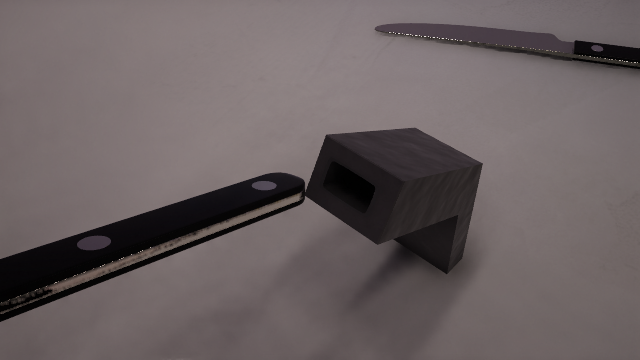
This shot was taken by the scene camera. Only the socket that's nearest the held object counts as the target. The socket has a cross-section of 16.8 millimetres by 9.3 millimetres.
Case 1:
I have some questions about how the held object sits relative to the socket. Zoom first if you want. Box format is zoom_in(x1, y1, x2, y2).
zoom_in(170, 10, 430, 270)
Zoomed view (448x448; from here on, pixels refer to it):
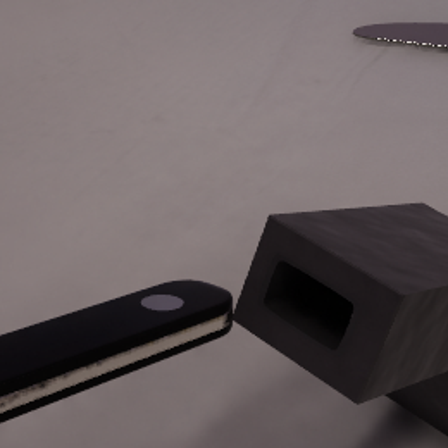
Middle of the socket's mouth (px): (307, 304)
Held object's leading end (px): (219, 299)
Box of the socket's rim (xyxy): [261, 257, 356, 354]
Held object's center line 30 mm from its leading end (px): (67, 353)
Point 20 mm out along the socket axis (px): (233, 320)
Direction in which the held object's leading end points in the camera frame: [0.67, -0.24, 0.71]
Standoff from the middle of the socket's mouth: 16.1 mm
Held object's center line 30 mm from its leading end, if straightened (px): (78, 325)
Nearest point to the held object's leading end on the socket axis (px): (248, 317)
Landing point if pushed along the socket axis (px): (279, 289)

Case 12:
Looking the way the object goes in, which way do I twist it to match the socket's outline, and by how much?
Clockwise, 13°

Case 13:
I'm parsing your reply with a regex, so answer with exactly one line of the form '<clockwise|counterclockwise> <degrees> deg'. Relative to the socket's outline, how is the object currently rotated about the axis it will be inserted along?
counterclockwise 13 deg

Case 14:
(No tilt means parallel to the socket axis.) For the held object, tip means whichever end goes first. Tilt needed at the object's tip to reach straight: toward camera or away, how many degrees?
Away, 7°

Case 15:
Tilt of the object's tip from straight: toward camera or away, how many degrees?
Toward, 7°

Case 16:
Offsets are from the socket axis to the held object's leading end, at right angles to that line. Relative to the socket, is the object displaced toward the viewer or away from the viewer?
Away from the viewer

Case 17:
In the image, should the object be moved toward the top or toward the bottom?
Bottom

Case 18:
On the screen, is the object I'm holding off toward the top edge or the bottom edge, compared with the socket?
top

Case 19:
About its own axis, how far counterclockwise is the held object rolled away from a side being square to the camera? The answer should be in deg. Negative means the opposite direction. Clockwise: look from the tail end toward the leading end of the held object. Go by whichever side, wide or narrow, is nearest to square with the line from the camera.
-30

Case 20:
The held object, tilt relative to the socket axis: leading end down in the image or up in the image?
Up

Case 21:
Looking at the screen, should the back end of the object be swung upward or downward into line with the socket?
upward
